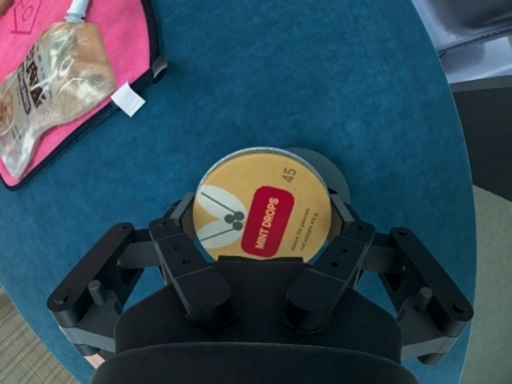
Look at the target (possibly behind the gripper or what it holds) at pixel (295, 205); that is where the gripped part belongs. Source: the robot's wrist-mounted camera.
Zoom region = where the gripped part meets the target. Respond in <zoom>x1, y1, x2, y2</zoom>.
<zoom>110, 40, 420, 350</zoom>
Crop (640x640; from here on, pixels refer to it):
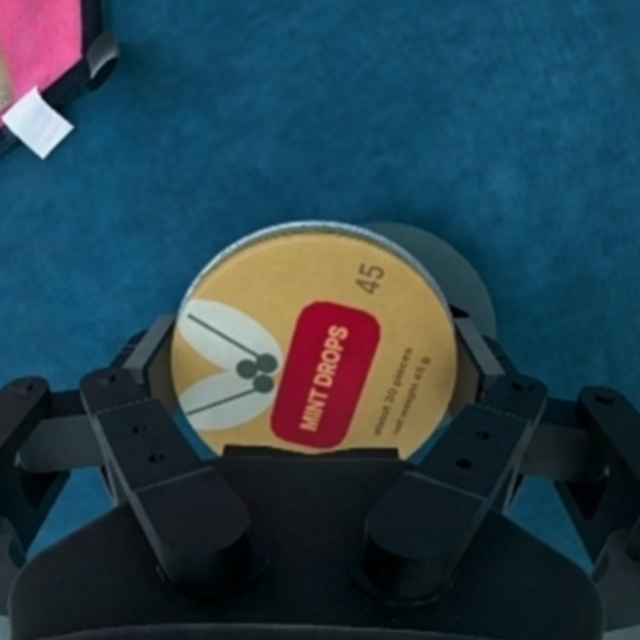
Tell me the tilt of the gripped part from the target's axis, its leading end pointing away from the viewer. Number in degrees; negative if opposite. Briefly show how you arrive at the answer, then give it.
If it were straight, the gripped part would be seen about 21° from end-on
It's seen about 27° from end-on
Its tail end leans 27 - 21 = 6° away from the viewer, so its leading end points toward the viewer
So: -6
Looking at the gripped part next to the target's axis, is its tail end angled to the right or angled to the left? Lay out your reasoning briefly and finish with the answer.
Leading end at [314, 362]
10 mm back along its center line: [313, 379]
If it were straight, that would be at [310, 376]
The difference has a component of 2.9 px to the right
At about 3.94 px/mm, that's 2.9 / 3.94 = 0.7 mm
Its tail end leans asin(0.7 / 10) = 4° that way, so its leading end points to the left
So: right
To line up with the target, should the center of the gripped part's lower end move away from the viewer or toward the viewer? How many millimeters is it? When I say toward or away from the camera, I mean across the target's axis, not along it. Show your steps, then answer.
Leading end at [314, 362], target at [382, 342]
Gap along the axis ≈ 25.0 mm
Pushed straight on, it lands at [320, 334]
Its miss has a component of 5.7 px toward the viewer
Scale that way ≈ 3.01 px/mm
Offset = 5.7 / 3.01 = 1.9 mm
So: away, 1.9 mm
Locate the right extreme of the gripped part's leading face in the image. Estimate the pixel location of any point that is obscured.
[454, 363]
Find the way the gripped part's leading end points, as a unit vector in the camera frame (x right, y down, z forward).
[0.03, -0.36, 0.93]
